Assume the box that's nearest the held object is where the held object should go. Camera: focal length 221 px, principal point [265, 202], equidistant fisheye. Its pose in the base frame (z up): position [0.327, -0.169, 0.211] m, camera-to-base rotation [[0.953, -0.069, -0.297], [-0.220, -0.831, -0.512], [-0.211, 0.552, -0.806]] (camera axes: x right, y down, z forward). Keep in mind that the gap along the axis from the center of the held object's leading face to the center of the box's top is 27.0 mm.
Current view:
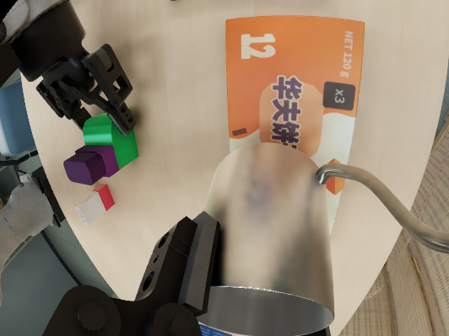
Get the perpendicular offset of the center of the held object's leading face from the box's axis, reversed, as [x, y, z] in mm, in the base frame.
[7.4, -2.4, 0.0]
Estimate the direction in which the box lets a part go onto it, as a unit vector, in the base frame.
[0.00, 0.00, -1.00]
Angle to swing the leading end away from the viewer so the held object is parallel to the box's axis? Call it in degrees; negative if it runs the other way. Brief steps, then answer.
Leading end at [268, 192]
50 mm back along its center line: [260, 259]
If it were straight, that would be at [246, 248]
The difference has a component of 6.9 px away from the viewer
At about 1.36 px/mm, that's 6.9 / 1.36 = 5.1 mm
Its back end leans asin(5.1 / 50) = 6° that way, so its leading end points toward the viewer
Answer: 6
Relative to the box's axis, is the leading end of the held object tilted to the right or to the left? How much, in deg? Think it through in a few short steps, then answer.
Leading end at [268, 192]
50 mm back along its center line: [260, 259]
If it were straight, that would be at [246, 248]
The difference has a component of 16.8 px to the right
At about 2.14 px/mm, that's 16.8 / 2.14 = 7.9 mm
Its back end leans asin(7.9 / 50) = 9° that way, so its leading end points to the left
Answer: left, 9 degrees
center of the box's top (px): [286, 175]
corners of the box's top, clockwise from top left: [224, 17], [365, 21], [319, 276], [239, 264]
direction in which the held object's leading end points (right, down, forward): [0.08, -0.67, 0.74]
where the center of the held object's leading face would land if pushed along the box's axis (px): [276, 173]
